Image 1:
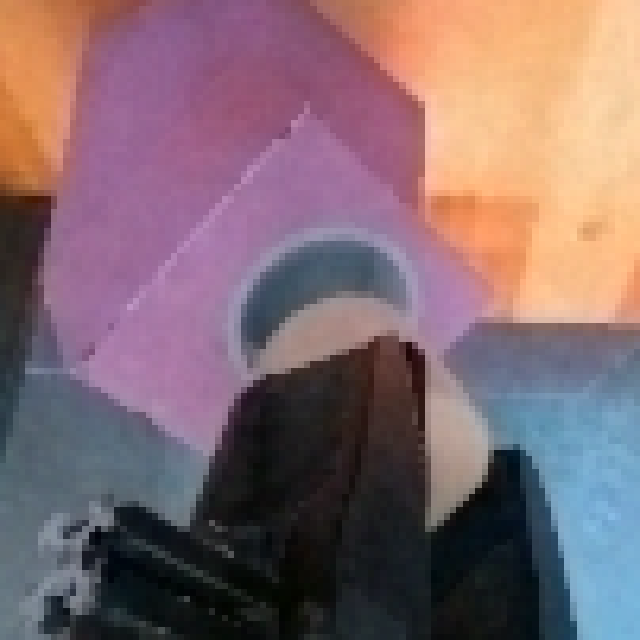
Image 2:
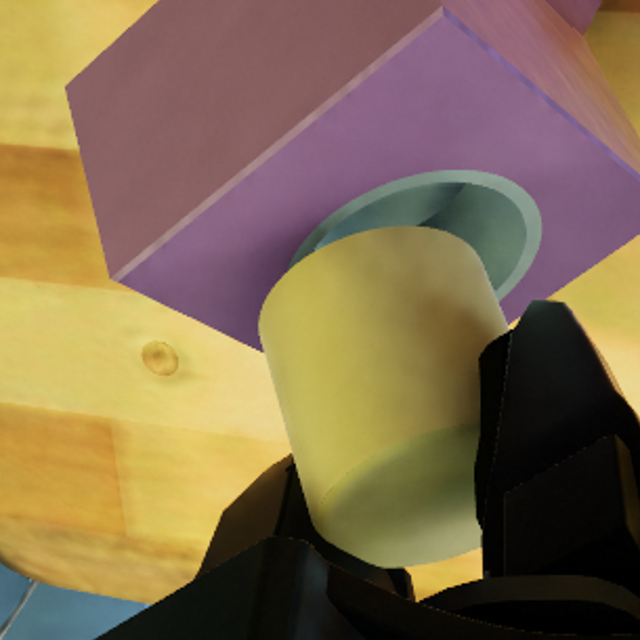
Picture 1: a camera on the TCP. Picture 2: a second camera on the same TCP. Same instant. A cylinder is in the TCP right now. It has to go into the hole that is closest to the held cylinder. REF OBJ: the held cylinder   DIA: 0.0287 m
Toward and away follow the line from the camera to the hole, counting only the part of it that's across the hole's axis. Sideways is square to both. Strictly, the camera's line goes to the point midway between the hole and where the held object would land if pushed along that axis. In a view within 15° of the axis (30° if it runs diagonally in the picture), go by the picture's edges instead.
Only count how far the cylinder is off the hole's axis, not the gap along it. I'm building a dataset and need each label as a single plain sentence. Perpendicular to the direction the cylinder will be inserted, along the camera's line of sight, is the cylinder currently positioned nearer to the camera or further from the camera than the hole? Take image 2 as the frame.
It is positioned nearer to the camera.
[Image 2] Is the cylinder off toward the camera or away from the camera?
toward the camera
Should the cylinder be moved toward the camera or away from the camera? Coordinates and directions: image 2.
away from the camera
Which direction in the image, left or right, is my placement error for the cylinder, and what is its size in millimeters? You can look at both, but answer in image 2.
Left, 7 mm
